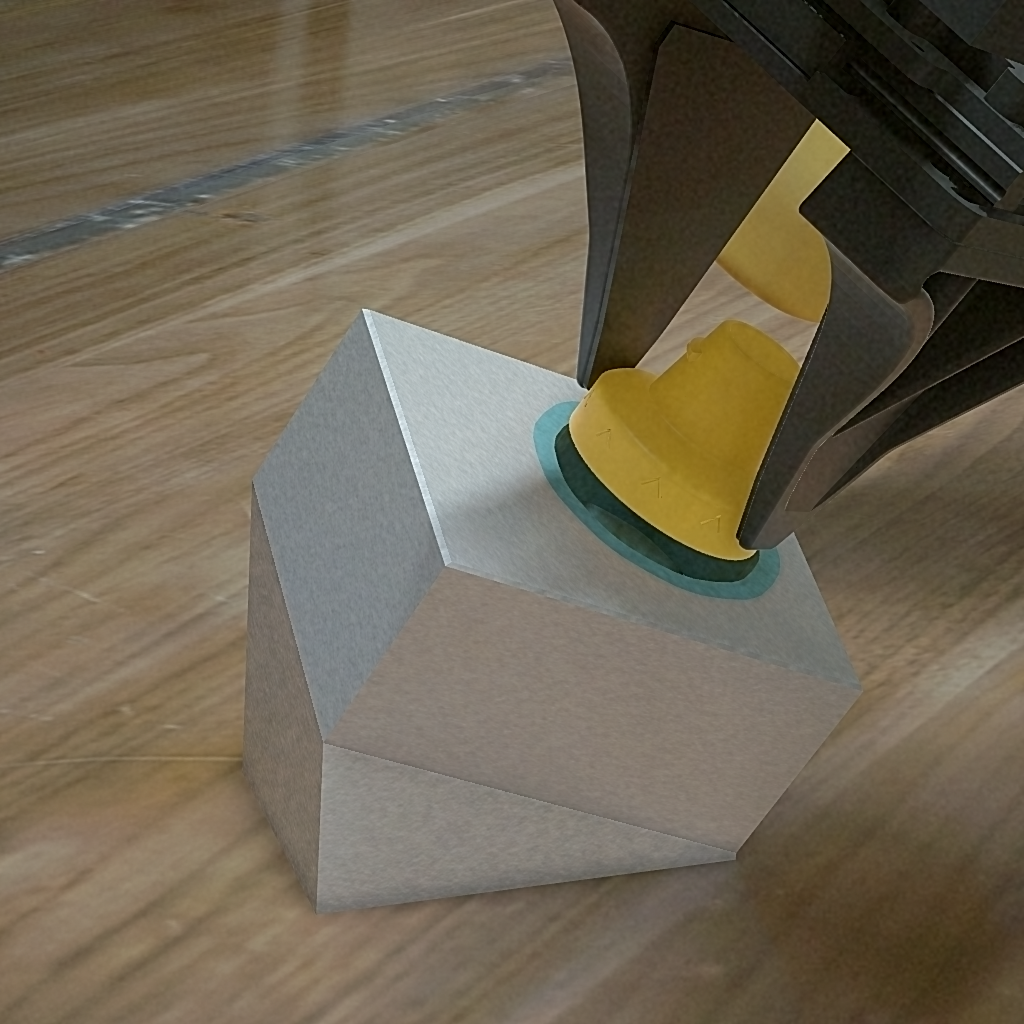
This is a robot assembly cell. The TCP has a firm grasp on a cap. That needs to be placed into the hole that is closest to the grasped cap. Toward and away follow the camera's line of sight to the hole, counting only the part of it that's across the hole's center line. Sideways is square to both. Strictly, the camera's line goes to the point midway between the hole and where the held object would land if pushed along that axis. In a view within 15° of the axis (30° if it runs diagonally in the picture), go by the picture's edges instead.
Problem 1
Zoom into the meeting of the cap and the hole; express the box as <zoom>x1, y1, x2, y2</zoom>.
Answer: <zoom>460, 290, 900, 730</zoom>
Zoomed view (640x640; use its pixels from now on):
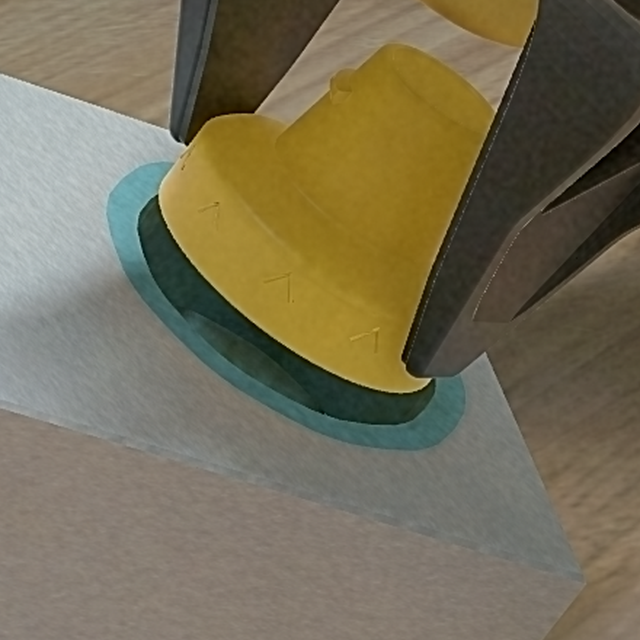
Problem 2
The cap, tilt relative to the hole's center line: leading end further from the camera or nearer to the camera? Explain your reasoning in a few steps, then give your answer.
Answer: If it were straight, the cap would be seen about 63° from end-on
It's seen about 70° from end-on
Its tail end leans 70 - 63 = 7° further from the camera, so its leading end points nearer to the camera
=> nearer
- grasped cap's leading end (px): [295, 280]
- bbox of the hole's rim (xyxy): [138, 186, 434, 424]
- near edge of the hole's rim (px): [240, 369]
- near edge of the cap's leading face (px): [261, 329]
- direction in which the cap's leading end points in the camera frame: [-0.56, 0.74, 0.38]
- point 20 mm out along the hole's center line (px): [375, 182]
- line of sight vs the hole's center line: 63 degrees
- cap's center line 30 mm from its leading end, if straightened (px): [428, 96]
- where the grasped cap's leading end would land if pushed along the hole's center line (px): [282, 299]
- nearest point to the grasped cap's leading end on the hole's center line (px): [301, 284]
